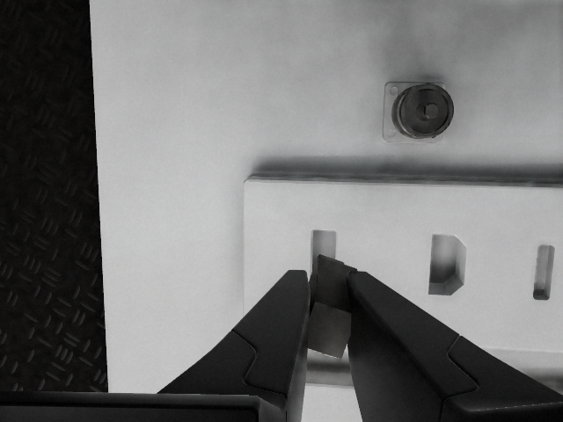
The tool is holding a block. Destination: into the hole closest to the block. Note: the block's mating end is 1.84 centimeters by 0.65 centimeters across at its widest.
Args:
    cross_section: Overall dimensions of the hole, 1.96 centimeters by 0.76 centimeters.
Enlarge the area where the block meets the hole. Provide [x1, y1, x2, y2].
[230, 210, 410, 390]
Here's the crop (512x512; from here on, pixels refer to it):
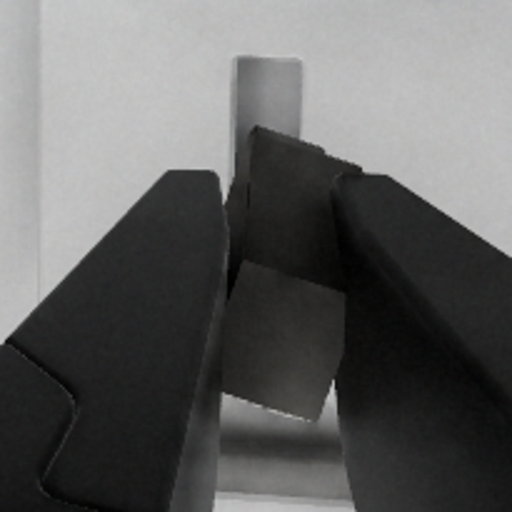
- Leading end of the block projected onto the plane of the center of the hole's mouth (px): [265, 146]

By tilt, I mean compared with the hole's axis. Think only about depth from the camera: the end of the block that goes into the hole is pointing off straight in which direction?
Away from the camera

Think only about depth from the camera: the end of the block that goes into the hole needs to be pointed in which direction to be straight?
Toward the camera

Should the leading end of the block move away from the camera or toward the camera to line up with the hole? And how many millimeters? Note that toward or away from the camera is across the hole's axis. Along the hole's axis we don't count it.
0 mm

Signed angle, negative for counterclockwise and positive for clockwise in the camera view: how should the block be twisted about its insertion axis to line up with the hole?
-18°

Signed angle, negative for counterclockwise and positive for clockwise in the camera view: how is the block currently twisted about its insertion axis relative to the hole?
18°

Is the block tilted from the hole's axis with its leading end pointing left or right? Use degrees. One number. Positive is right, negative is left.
-6

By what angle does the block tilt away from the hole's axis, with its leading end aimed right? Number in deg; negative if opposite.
-6
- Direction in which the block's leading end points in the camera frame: [0.00, -0.14, 0.99]
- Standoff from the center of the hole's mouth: 29 mm
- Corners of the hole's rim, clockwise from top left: [231, 55], [303, 57], [297, 234], [227, 230]

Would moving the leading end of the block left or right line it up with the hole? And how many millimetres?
0 mm

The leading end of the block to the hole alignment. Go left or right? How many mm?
0 mm
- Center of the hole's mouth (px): [264, 145]
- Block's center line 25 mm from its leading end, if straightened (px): [240, 347]
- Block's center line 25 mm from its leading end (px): [279, 338]

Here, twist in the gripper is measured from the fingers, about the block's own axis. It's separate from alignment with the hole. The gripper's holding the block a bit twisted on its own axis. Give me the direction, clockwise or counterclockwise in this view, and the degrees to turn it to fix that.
Counterclockwise, 17°

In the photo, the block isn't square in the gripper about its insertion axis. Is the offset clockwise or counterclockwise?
Clockwise
